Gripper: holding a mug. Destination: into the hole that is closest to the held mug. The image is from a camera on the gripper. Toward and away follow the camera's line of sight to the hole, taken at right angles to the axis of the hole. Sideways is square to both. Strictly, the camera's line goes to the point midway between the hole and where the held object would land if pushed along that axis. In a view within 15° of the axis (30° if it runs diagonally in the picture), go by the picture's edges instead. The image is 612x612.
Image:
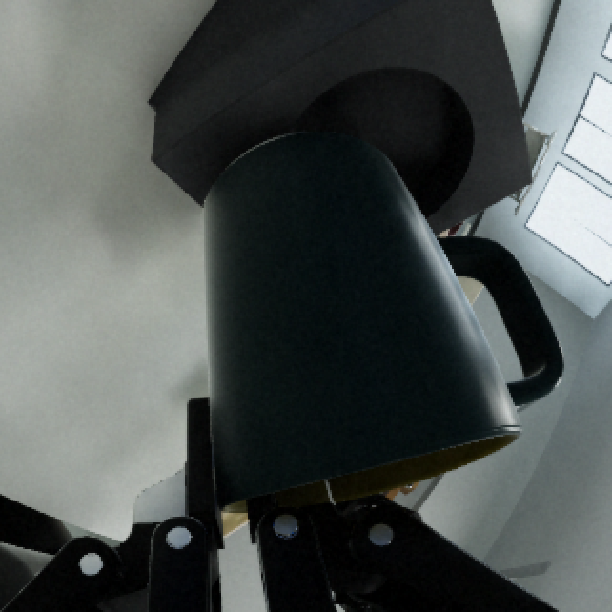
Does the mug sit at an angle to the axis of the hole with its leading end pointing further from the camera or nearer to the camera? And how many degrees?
5° nearer
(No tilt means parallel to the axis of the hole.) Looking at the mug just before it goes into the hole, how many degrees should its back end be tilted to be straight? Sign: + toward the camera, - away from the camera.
+5°
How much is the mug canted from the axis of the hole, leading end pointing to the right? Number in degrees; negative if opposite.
2
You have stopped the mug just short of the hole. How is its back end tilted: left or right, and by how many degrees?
Left, 2°
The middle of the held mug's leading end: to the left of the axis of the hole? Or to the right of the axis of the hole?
left
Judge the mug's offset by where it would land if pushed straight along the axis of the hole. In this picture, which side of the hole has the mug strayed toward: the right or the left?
It has strayed toward the left.
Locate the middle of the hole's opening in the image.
[382, 165]
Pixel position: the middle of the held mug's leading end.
[300, 205]
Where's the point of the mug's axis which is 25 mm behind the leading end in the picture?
[316, 257]
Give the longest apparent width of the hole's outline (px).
205
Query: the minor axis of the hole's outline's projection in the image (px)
162
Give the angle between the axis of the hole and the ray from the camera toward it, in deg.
41
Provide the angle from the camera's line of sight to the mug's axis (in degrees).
47
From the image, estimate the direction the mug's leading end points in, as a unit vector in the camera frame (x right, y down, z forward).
[-0.11, -0.82, 0.57]
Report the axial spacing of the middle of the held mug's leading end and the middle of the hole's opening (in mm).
4
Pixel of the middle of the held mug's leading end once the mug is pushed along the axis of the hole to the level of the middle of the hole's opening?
[298, 198]
